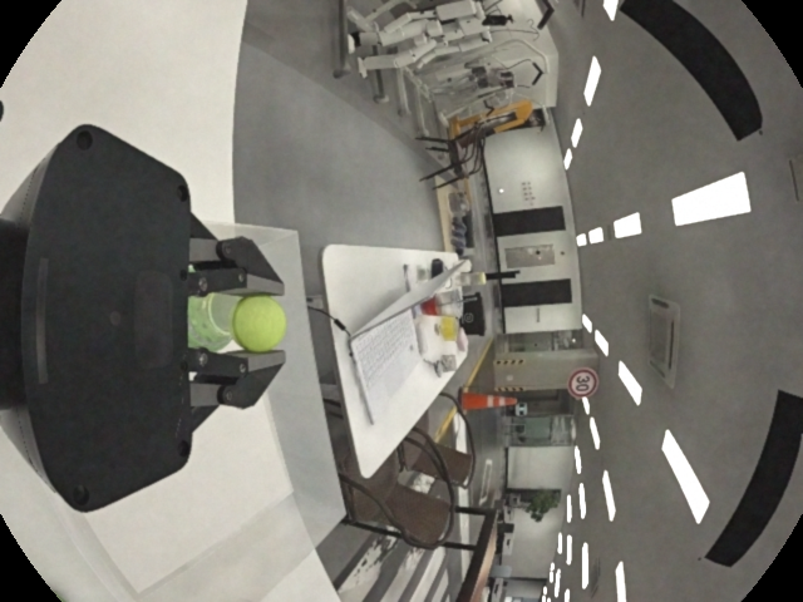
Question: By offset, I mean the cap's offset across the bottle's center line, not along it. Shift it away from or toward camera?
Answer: Toward
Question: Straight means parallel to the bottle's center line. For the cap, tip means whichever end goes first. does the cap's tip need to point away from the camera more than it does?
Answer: no
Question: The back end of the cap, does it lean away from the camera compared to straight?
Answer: No
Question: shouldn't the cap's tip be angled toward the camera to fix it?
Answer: yes
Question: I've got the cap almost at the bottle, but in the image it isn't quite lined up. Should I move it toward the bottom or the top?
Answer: top
